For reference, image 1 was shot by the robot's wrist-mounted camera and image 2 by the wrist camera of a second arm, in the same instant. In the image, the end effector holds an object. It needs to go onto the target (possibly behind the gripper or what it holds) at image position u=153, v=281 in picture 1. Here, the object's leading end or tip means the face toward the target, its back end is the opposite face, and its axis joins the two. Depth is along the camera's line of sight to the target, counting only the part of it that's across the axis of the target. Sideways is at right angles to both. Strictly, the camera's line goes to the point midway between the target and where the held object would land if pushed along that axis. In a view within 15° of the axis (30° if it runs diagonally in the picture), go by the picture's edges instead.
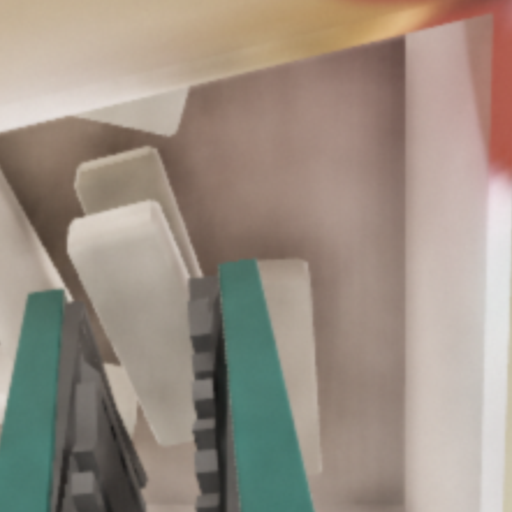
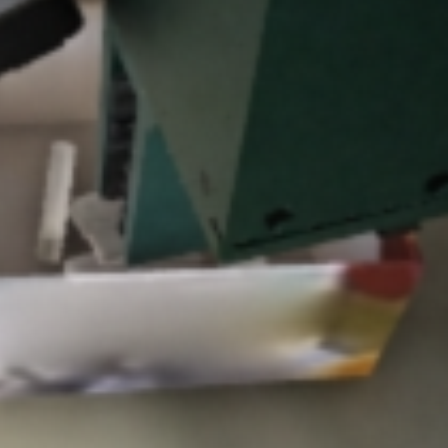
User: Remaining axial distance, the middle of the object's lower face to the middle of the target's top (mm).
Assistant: 11 mm
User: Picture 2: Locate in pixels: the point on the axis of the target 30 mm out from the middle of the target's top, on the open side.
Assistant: [155, 180]
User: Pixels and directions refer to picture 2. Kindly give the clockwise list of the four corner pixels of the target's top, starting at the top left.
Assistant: [64, 257], [185, 227], [204, 259], [81, 290]
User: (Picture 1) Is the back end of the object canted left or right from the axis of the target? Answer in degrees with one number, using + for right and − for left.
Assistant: 1.0
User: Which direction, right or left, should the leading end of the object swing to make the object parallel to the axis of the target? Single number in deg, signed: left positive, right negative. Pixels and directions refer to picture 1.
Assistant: -1.0
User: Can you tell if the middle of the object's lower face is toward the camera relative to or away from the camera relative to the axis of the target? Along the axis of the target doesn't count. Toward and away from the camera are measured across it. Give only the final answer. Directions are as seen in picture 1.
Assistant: Toward
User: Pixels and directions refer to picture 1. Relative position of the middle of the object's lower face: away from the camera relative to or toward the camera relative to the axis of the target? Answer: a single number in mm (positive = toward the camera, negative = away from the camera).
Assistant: 4
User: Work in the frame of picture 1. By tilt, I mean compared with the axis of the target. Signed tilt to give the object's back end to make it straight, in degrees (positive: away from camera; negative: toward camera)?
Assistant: -5.0°
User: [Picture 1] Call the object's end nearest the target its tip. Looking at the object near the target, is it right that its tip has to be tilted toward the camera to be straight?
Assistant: No
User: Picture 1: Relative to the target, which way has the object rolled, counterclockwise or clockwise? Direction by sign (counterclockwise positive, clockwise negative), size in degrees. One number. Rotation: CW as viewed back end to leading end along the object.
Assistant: 1.1
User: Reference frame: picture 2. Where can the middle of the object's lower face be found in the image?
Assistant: [157, 233]
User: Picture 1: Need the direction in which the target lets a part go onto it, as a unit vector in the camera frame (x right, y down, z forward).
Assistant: [0.11, -0.44, 0.89]
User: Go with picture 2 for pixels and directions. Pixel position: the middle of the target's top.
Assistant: [134, 258]
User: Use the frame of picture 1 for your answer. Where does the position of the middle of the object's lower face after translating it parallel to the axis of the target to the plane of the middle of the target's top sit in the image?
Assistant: [159, 257]
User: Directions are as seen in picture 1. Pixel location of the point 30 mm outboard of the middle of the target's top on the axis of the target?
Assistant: [148, 451]
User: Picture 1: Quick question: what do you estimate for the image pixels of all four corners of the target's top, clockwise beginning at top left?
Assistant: [71, 185], [155, 163], [230, 371], [151, 387]
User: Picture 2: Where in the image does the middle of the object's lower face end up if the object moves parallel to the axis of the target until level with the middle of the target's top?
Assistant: [149, 261]
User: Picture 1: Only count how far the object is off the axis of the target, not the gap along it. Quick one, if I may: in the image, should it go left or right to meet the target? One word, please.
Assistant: left
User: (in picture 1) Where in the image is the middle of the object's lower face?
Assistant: [158, 312]
